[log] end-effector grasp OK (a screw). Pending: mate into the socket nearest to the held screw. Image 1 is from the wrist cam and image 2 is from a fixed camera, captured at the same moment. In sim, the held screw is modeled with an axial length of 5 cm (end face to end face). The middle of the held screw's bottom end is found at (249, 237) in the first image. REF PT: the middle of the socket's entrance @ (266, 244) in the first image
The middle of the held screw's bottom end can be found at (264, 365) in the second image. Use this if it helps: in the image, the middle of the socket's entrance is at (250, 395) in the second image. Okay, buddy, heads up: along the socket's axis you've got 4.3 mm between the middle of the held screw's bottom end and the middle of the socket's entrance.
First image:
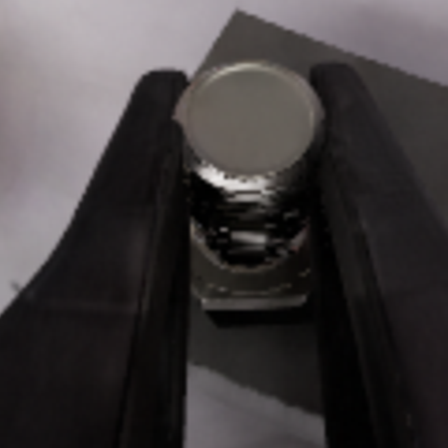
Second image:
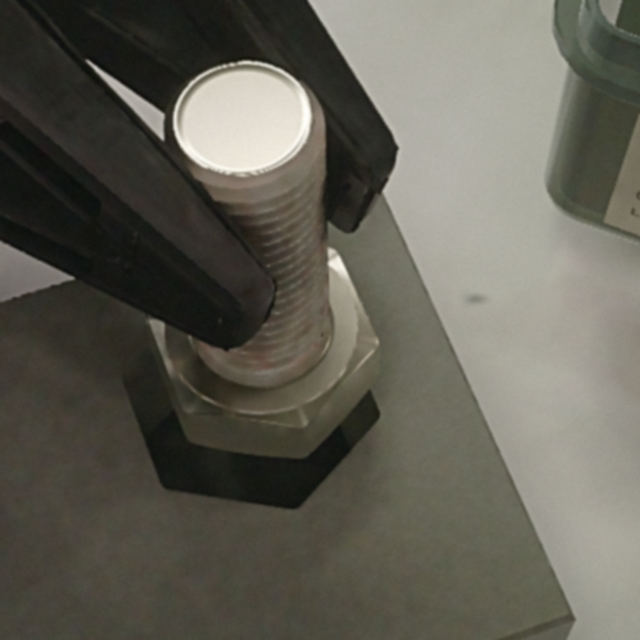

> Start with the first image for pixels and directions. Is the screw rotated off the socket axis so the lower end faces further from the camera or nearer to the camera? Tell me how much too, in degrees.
4° further

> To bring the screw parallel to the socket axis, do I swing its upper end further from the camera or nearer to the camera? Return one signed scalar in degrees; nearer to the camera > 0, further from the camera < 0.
-4

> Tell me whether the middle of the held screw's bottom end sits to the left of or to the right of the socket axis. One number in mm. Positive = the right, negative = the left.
-2

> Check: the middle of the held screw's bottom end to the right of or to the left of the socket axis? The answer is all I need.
Left

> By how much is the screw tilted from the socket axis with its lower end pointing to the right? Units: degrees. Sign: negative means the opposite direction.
-1

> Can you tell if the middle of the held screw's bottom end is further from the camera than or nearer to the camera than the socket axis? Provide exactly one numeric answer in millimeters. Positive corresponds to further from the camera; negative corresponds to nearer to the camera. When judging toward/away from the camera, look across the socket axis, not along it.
0
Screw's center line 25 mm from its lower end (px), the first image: (249, 190)
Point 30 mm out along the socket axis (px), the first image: (266, 176)
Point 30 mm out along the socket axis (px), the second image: (253, 273)
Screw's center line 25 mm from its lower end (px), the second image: (255, 255)
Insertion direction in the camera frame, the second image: [-0.02, 0.42, 0.91]
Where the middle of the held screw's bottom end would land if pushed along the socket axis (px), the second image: (264, 381)
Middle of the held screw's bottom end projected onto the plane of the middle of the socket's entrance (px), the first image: (249, 245)
